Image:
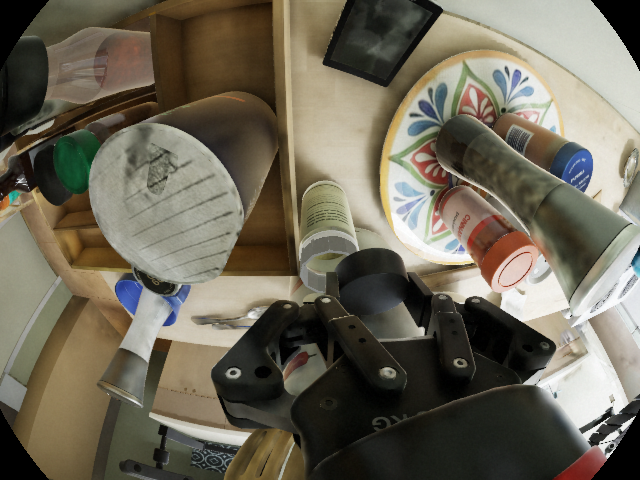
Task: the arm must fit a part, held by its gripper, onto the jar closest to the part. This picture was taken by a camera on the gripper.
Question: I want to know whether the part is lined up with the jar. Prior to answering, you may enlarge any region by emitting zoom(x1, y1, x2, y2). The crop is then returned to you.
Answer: zoom(260, 150, 520, 410)
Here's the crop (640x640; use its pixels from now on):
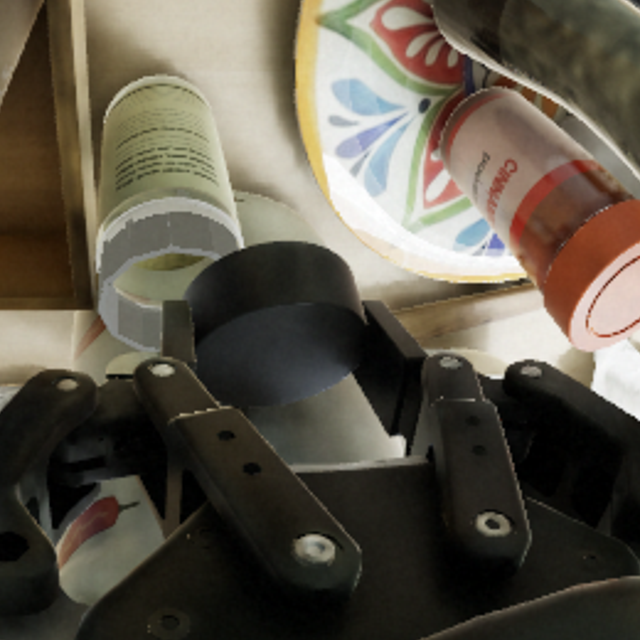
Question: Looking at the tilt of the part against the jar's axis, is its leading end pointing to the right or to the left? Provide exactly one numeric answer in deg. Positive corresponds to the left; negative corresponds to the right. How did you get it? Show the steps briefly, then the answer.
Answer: Leading end at [268, 302]
20 mm back along its center line: [279, 362]
If it were straight, that would be at [281, 357]
The difference has a component of 1.7 px to the left
At about 3.86 px/mm, that's 1.7 / 3.86 = 0.4 mm
Its tail end leans asin(0.4 / 20) = 1° that way, so its leading end points to the right
Final answer: -1
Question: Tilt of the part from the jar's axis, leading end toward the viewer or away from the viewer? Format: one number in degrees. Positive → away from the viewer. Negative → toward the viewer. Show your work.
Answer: If it were straight, the part would be seen about 47° from end-on
It's seen about 52° from end-on
Its tail end leans 52 - 47 = 5° away from the viewer, so its leading end points toward the viewer
Final answer: -5
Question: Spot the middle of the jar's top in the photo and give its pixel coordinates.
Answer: [175, 306]
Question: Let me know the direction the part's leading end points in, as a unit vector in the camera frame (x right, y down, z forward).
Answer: [-0.02, -0.68, 0.73]
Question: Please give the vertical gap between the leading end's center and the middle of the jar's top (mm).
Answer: 4.6 mm
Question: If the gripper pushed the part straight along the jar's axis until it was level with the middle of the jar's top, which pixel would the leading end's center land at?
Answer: [265, 291]
